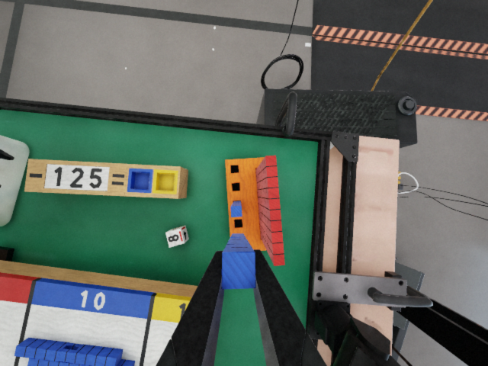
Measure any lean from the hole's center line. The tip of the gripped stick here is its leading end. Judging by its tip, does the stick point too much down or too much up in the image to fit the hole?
down
